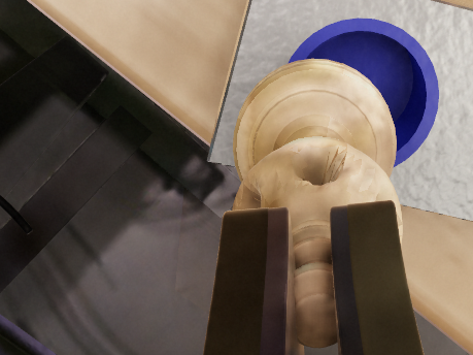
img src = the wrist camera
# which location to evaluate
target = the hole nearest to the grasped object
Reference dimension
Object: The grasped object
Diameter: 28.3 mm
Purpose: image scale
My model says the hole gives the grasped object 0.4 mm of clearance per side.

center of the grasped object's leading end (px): (314, 135)
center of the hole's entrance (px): (359, 97)
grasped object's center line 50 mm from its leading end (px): (313, 244)
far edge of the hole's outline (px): (379, 160)
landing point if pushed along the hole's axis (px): (307, 96)
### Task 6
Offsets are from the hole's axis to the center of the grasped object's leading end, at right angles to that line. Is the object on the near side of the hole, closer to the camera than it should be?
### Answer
Yes
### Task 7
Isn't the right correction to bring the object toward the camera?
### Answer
No
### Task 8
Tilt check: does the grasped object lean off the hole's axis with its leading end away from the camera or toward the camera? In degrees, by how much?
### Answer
away, 4°
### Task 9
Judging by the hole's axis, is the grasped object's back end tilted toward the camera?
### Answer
yes
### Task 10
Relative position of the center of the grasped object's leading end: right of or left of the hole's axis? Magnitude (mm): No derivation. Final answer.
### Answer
left, 10.6 mm
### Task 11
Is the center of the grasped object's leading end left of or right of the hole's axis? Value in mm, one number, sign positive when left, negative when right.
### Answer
10.6
